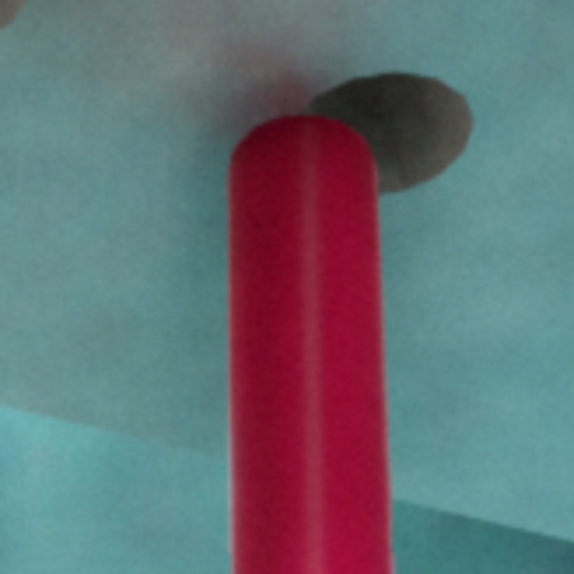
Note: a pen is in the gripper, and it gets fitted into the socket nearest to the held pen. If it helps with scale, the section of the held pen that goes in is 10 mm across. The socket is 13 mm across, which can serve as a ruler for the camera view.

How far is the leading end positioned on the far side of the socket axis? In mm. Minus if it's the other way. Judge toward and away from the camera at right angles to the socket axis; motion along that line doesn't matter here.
-2.2

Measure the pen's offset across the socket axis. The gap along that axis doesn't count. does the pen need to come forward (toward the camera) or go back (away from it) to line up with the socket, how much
back, 2.2 mm

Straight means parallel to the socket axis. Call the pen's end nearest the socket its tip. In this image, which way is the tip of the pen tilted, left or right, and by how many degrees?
Right, 6 degrees

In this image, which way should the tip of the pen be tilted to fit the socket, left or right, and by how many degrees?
Left, 6 degrees

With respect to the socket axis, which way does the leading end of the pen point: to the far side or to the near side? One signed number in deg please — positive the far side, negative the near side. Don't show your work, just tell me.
1

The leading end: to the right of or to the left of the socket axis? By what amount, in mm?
left, 5.4 mm

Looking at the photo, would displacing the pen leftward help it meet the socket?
No
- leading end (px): (301, 159)
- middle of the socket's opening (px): (379, 137)
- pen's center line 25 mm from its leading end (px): (309, 488)
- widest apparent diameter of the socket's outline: 189 px
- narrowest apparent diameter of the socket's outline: 119 px
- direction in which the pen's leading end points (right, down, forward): [-0.02, -0.92, 0.40]
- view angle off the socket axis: 52 deg
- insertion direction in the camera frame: [-0.12, -0.91, 0.39]
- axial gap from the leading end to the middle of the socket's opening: 2.3 mm
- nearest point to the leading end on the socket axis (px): (384, 165)
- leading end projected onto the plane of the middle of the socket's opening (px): (297, 131)
